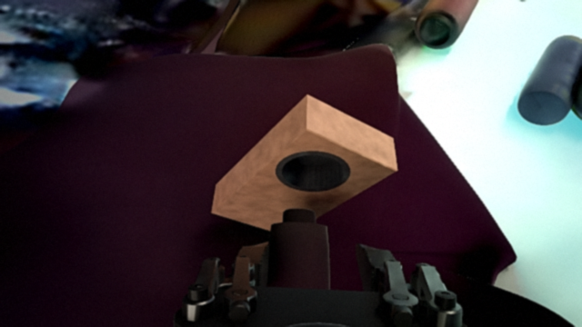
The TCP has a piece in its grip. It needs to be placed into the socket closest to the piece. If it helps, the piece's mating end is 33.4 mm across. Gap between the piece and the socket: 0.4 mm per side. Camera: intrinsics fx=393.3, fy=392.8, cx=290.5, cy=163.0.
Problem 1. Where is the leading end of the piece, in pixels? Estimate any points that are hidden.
(299, 210)
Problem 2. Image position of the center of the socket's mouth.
(312, 173)
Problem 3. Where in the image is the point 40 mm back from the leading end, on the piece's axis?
(297, 282)
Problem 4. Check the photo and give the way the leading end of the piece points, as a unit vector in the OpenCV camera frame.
[0.03, -0.96, 0.29]
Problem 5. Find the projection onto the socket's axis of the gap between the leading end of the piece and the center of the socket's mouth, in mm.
12.5 mm
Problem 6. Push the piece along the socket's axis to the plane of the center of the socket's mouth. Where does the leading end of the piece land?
(299, 192)
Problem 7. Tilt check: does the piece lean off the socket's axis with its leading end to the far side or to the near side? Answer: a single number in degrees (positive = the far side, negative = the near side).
-17
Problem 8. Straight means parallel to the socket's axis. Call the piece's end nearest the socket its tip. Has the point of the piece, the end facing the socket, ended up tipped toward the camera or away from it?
Toward the camera
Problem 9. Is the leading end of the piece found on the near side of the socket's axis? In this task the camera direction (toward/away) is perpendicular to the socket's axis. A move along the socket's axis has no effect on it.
no
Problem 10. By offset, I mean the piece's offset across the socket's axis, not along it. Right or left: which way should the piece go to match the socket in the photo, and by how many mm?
Right, 7.2 mm
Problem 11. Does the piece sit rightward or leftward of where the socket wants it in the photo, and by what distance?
Leftward, 7.2 mm
